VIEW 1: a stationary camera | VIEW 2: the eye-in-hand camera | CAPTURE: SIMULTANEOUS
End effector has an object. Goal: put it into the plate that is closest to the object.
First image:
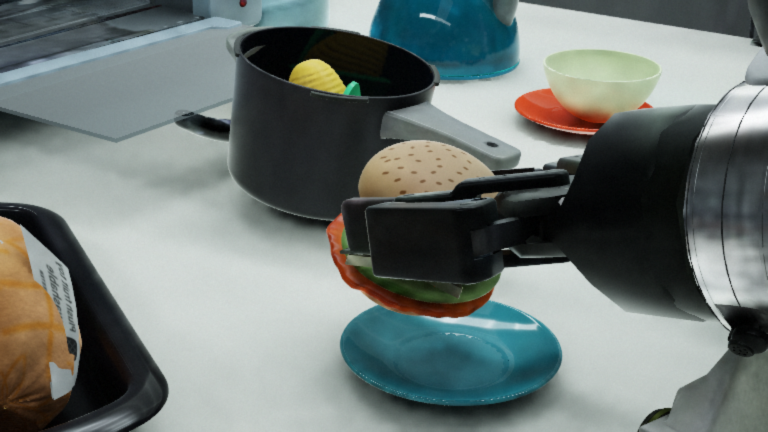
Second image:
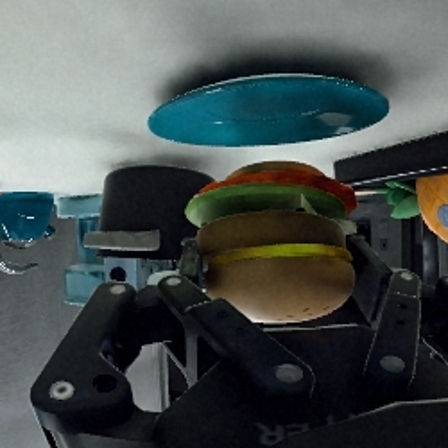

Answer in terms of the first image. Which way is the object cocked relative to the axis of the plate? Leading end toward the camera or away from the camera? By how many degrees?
Away, 12°

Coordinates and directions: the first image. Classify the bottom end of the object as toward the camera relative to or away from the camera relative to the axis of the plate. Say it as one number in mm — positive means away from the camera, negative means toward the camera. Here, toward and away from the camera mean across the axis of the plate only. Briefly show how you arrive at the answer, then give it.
The first image: leading end at (400, 280), plate at (451, 343)
The second image: leading end at (274, 181), plate at (268, 124)
Let g be the gap along the axis, d the offset away from the first image's camera, and s the offset to the right in the first image
s ≈ -24.0 mm
In the first image it looks 27.0 mm out along the axis: 0.88 g + 0.48 d + 0.01 s = 27.0
In the second image it looks 0.7 mm across the axis (right is positive): -0.8 d - 0.6 s = 0.7
Solving: g = 21.6 mm, d = 17.1 mm
=> 17.1

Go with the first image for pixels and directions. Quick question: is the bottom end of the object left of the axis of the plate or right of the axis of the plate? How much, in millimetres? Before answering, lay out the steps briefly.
Leading end at (400, 280), plate at (451, 343)
Gap along the axis ≈ 21.7 mm
Pushed straight in, it lands at (399, 323)
Its miss has a component of 52.7 px left
Scale that way ≈ 2.2 px/mm
Offset = 52.7 / 2.2 = 24.0 mm
=> Left, 24.0 mm

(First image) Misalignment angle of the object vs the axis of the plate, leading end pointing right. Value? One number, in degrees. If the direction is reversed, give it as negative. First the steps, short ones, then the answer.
Leading end at (400, 280)
50 mm back along its center line: (434, 194)
If it were straight, that would be at (404, 178)
The difference has a component of 30.6 px right
At about 2.29 px/mm, that's 30.6 / 2.29 = 13.4 mm
Its rear end leans asin(13.4 / 50) = 16° that way, so its leading end points left
=> -16

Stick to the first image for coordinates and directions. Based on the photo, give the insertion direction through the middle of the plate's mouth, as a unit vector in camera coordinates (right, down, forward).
[-0.03, 0.92, 0.39]

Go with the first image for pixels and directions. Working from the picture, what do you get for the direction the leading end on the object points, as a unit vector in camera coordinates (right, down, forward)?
[-0.28, 0.78, 0.56]

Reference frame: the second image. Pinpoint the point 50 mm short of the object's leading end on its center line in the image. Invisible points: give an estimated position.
(278, 285)

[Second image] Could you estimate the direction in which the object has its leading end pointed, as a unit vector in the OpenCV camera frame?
[0.03, -0.94, 0.34]

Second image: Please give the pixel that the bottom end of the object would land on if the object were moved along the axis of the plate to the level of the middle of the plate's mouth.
(271, 138)
